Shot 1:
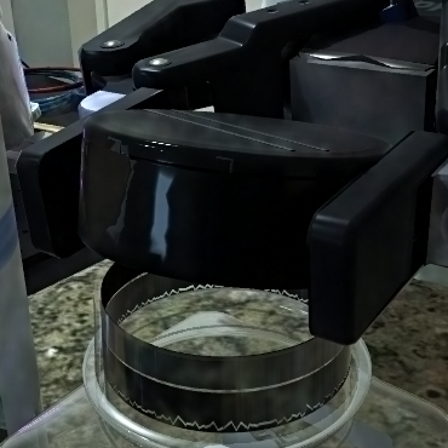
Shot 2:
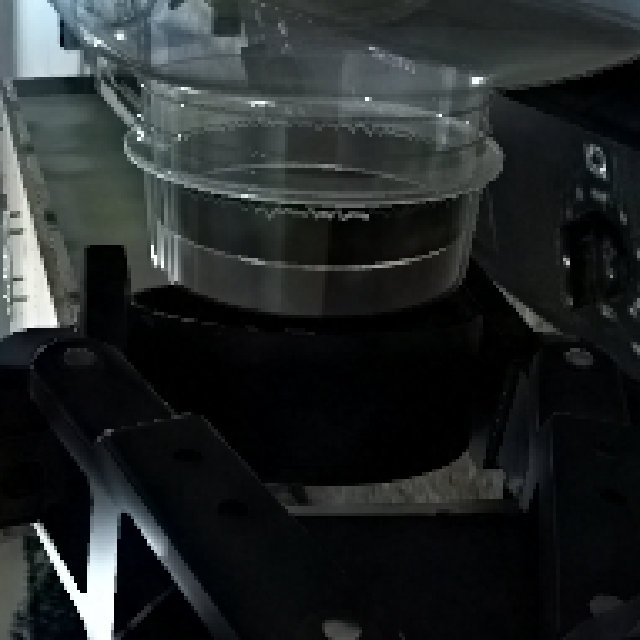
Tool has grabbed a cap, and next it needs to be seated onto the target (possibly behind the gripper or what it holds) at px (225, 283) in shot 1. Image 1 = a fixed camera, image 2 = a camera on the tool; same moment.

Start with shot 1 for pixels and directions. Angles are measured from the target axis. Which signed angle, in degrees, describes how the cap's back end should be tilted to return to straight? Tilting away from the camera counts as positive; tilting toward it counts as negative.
-14°

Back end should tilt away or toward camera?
toward

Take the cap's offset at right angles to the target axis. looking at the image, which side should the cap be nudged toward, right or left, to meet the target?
left

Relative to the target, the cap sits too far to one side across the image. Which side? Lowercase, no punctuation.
right

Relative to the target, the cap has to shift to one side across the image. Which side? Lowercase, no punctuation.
left

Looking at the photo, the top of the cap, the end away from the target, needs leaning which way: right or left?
left

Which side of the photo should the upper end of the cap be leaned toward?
The left.

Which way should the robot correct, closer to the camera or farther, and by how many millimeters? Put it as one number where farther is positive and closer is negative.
-2.4 mm
